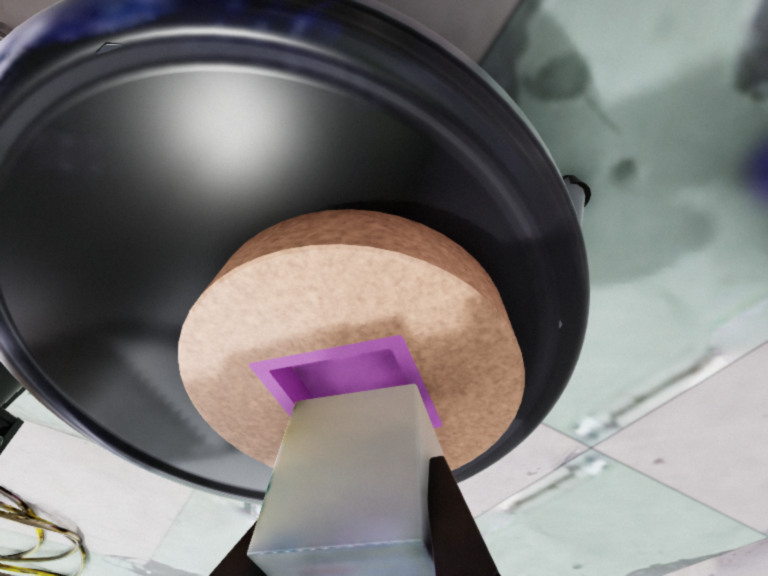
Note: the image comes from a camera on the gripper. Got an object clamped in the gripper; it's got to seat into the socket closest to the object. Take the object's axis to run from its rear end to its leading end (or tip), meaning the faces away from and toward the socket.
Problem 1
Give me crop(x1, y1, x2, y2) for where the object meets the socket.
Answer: crop(190, 196, 570, 576)
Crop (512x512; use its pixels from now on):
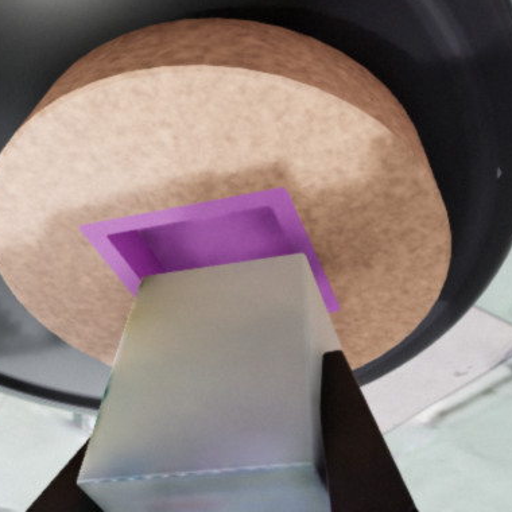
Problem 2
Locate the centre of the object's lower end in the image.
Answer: (245, 312)
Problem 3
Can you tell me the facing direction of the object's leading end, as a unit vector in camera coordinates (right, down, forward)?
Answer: [0.05, -0.50, 0.87]
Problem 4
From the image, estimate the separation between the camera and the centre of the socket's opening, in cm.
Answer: 13.4 cm
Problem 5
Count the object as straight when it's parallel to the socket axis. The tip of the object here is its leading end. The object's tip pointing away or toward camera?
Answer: away
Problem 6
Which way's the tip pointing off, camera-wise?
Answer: Away from the camera.
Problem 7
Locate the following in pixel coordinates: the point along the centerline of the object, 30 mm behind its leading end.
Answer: (233, 446)
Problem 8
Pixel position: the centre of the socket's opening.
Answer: (216, 270)
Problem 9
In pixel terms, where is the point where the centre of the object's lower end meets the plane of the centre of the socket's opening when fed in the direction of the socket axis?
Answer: (248, 273)
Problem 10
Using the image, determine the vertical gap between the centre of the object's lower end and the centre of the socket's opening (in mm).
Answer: 12 mm
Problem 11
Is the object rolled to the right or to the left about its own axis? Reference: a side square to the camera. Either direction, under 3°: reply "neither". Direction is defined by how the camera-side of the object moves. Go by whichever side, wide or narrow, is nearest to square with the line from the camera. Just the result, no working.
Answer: left
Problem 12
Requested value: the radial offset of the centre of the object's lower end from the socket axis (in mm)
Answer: 8 mm
